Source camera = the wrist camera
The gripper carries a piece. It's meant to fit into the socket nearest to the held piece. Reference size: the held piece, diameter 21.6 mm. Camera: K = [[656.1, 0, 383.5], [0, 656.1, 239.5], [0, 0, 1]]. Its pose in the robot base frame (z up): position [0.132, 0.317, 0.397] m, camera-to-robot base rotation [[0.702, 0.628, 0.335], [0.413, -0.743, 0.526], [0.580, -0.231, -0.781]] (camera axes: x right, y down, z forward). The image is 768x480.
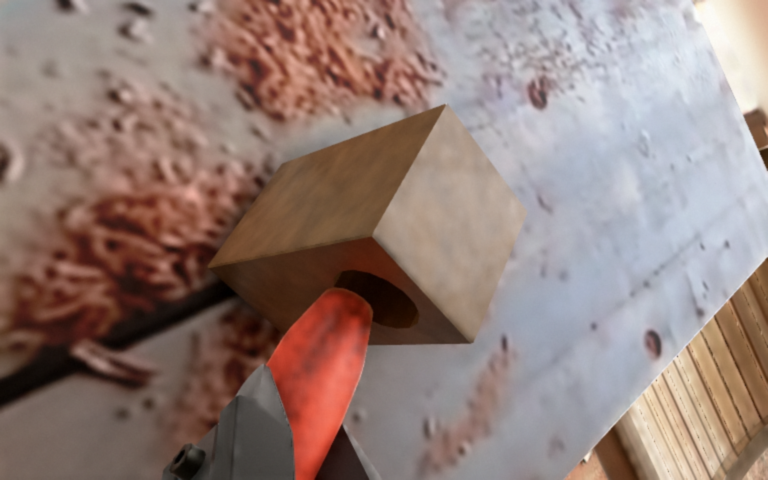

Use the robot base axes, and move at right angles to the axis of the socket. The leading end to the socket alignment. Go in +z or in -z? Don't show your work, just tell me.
+z

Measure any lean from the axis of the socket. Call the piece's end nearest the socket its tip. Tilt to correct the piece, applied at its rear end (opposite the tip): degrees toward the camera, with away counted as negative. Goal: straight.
-4°

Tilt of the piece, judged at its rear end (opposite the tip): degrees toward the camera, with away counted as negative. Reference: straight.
4°

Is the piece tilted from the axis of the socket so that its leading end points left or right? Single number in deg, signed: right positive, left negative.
-2

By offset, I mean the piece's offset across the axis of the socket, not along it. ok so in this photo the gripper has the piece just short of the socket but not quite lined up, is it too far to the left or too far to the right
too far to the left

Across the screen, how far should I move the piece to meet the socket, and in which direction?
6 mm to the right

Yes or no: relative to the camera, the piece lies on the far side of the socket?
Yes

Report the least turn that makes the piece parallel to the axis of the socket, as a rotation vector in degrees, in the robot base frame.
[5, 0, 0]

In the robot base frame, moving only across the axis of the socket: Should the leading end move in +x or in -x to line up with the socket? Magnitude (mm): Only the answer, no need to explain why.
4 mm +x

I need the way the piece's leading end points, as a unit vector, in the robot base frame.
[0.00, 1.00, -0.08]

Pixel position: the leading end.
[348, 305]

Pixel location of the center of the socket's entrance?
[375, 300]

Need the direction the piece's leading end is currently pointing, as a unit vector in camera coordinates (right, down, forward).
[0.36, -0.72, 0.59]

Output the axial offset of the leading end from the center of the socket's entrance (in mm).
4

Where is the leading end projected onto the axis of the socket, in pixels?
[368, 313]

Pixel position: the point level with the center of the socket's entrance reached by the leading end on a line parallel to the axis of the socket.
[354, 292]

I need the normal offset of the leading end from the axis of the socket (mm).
6
